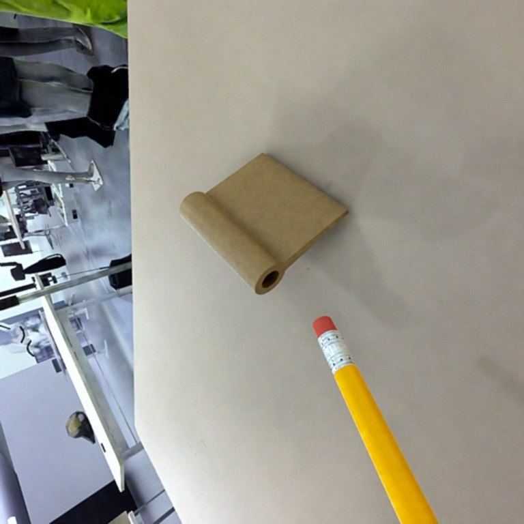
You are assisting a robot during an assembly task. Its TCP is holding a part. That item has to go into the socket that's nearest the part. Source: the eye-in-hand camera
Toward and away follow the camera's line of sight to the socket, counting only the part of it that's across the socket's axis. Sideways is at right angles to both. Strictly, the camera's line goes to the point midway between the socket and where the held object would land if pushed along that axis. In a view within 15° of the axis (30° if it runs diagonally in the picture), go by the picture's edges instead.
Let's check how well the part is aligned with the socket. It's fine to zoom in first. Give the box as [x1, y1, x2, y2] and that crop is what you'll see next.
[190, 190, 440, 440]
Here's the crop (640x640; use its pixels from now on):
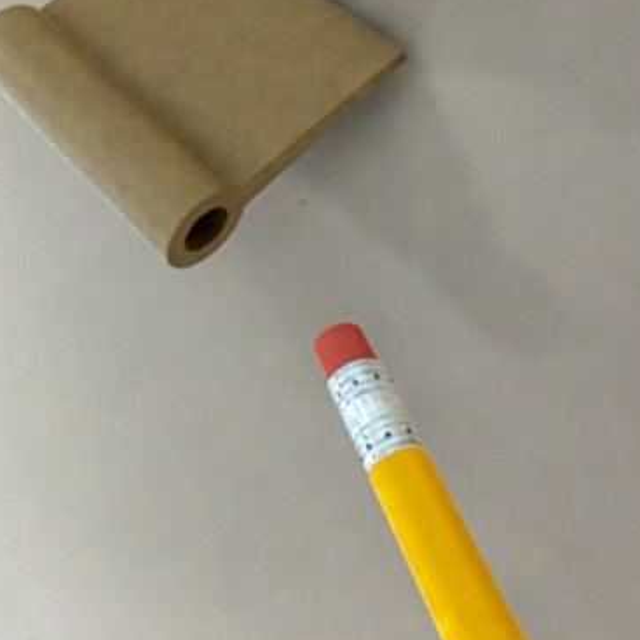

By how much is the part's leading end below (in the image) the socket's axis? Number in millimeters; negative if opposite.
-1.7

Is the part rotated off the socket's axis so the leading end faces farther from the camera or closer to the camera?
Farther

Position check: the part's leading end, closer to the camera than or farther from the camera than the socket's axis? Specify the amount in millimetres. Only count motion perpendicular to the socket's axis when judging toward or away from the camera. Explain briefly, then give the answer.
Leading end at (336, 337), socket at (206, 229)
Gap along the axis ≈ 28.7 mm
Pushed straight in, it lands at (194, 202)
Its miss has a component of 27.6 px closer to the camera
Scale that way ≈ 3.12 px/mm
Offset = 27.6 / 3.12 = 8.8 mm
So: 8.8 mm closer

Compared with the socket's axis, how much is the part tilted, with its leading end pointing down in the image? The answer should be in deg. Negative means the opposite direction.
-18

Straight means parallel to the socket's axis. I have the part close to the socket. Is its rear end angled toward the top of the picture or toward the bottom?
Bottom
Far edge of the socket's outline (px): (215, 238)
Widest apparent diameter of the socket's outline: 58 px
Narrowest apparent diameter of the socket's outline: 26 px
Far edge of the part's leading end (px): (344, 348)
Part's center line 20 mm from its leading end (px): (404, 477)
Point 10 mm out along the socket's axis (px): (249, 271)
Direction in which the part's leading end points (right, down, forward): [-0.25, -0.65, 0.72]
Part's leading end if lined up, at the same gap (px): (340, 359)
